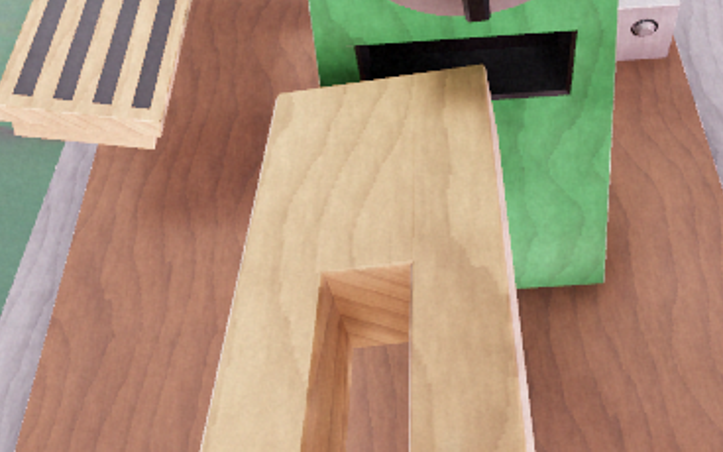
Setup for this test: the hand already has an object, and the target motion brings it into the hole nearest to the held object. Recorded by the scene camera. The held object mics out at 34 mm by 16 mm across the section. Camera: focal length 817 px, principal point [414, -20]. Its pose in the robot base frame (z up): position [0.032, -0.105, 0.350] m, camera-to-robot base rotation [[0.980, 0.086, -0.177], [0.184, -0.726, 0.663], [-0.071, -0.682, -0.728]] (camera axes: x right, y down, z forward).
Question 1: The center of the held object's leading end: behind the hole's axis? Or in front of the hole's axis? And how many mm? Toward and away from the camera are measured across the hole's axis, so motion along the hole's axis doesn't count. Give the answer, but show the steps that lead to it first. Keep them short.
Leading end at [388, 113], hole at [468, 71]
Gap along the axis ≈ 6.3 mm
Pushed straight in, it lands at [388, 82]
Its miss has a component of 6.3 px away from the viewer
Scale that way ≈ 3.54 px/mm
Offset = 6.3 / 3.54 = 1.8 mm
Final answer: Behind, 1.8 mm

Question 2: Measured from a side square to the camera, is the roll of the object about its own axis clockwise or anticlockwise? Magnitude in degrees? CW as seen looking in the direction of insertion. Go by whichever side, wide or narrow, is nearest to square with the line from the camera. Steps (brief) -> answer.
Across its leading end, its midline runs from [289, 127] to [491, 98]
Square to the camera, that would run from [285, 109] to [491, 117]
So it's rolled about 14° anticlockwise
Final answer: Anticlockwise, 14°

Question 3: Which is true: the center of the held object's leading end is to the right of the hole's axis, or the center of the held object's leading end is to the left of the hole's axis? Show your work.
Leading end at [388, 113], hole at [468, 71]
Gap along the axis ≈ 6.3 mm
Pushed straight in, it lands at [388, 82]
Its miss has a component of 80.0 px to the left
Scale that way ≈ 5.9 px/mm
Offset = 80.0 / 5.9 = 13.6 mm
Final answer: Left

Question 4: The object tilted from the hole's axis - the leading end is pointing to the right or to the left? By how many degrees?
Right, 1°

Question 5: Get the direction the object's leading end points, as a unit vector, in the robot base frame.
[-0.19, 0.95, -0.24]

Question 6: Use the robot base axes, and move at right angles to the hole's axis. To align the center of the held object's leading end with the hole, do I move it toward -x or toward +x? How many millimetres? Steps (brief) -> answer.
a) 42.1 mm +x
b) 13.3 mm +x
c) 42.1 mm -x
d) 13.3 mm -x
Move to the right ≈ 13.5 mm, along [0.98, 0.21, -0.03]
Move away from the viewer ≈ -1.8 mm, along [-0.03, -0.01, -1.00]
x: 13.5 × 0.98 + -1.8 × -0.03 = 13.3 mm
Final answer: b

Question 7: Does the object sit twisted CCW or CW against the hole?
It sits twisted 7° CCW.

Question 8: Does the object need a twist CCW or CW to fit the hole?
It needs a 7° twist CW.

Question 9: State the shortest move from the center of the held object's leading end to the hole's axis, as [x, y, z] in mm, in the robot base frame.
[13.3, 2.9, 1.4]

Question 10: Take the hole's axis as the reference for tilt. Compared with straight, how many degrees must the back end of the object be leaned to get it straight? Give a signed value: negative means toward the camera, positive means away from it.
+14°

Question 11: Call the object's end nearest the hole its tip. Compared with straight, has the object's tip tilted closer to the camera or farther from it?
Farther from the camera.
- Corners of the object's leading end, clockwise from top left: [275, 91], [484, 60], [497, 134], [301, 161]
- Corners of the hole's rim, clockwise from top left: [359, 47], [575, 32], [568, 93], [370, 107]
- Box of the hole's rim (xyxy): [359, 32, 575, 107]
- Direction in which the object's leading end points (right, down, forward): [0.00, -0.54, 0.84]
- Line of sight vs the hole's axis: 53°
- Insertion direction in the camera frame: [-0.03, -0.73, 0.69]
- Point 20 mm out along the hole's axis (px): [478, 177]
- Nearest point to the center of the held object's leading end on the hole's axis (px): [471, 102]
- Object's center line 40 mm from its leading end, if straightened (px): [391, 368]
